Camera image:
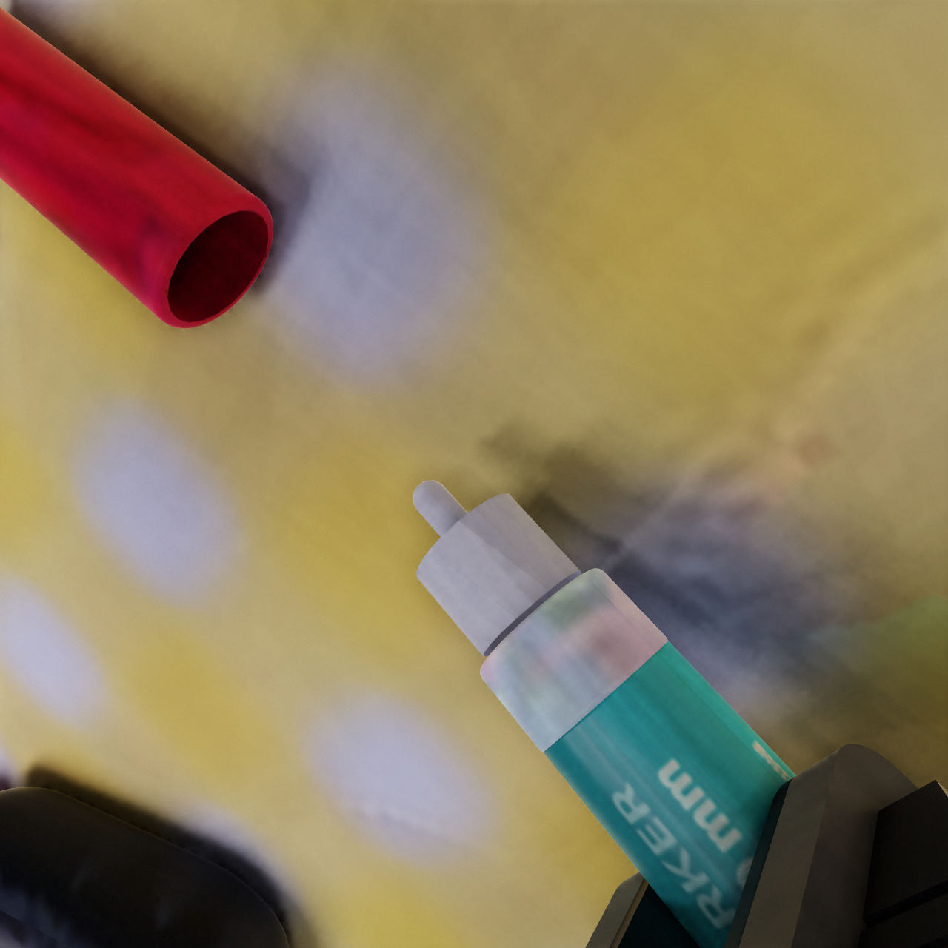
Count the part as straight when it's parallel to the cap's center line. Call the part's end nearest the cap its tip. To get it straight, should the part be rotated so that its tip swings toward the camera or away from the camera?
Toward the camera

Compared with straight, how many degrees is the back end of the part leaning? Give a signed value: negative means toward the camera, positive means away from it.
-11°

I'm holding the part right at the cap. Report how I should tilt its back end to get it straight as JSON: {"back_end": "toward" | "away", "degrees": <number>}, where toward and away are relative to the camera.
{"back_end": "away", "degrees": 11}

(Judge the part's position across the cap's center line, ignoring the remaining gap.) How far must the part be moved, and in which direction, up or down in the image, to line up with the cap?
4.5 mm up

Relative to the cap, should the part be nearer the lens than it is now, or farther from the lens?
Nearer

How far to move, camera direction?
1.8 mm toward the camera.

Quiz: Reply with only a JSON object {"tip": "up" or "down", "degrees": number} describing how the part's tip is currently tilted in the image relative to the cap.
{"tip": "up", "degrees": 9}

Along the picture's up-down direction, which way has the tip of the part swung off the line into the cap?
Upward
